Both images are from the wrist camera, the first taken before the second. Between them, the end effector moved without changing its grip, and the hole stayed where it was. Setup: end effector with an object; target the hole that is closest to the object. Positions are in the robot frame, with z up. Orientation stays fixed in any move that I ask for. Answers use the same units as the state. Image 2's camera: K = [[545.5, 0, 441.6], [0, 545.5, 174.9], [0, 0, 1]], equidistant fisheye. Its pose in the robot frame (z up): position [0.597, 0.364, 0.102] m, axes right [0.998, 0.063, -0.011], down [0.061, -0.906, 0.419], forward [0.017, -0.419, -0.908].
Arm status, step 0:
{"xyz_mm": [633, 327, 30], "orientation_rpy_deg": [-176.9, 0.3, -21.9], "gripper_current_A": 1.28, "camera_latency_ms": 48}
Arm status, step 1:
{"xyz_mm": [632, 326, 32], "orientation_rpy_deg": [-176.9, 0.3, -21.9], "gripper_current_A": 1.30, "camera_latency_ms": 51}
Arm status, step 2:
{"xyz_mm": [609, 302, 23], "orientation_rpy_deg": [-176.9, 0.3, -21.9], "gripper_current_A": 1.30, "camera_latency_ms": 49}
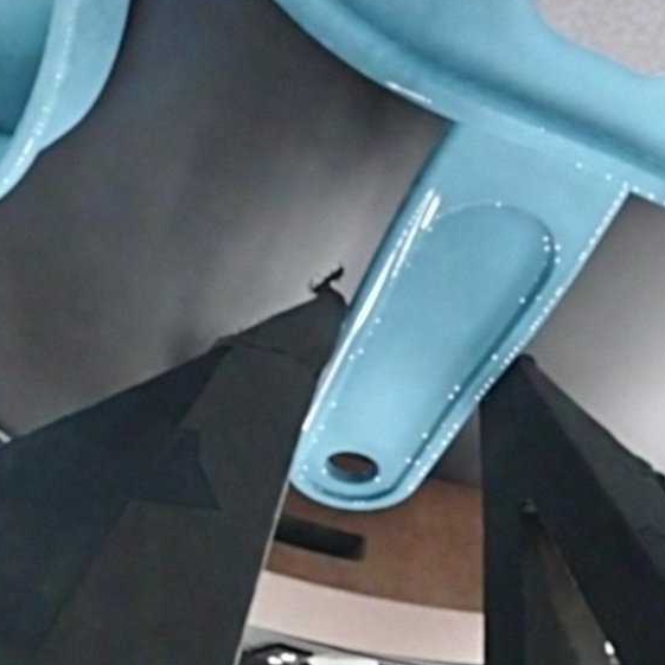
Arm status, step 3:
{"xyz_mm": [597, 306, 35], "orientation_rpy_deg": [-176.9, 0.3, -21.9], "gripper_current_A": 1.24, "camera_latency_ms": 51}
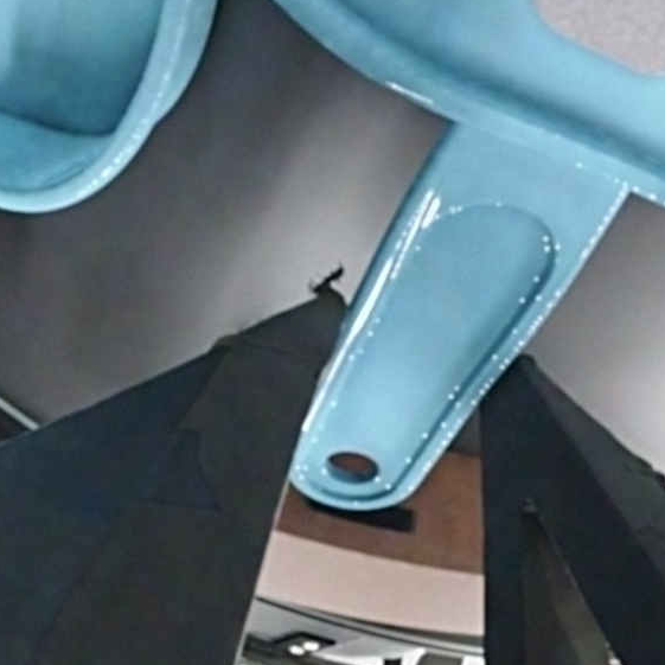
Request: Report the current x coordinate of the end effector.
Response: 597 mm
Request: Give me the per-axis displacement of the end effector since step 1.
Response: [-35, -20, 3]
